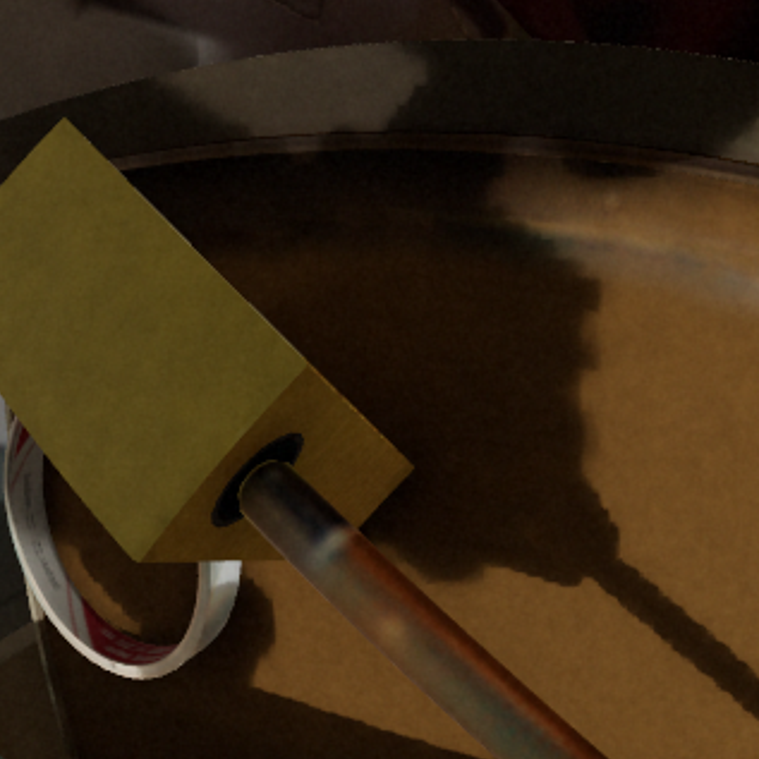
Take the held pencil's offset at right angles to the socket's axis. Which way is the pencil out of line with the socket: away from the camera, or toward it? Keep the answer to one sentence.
It is out of line toward the camera.
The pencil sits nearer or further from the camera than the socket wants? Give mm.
Nearer, 4.8 mm.
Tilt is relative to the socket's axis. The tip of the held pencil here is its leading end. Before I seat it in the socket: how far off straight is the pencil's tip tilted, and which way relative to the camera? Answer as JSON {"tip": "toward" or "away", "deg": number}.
{"tip": "away", "deg": 9}
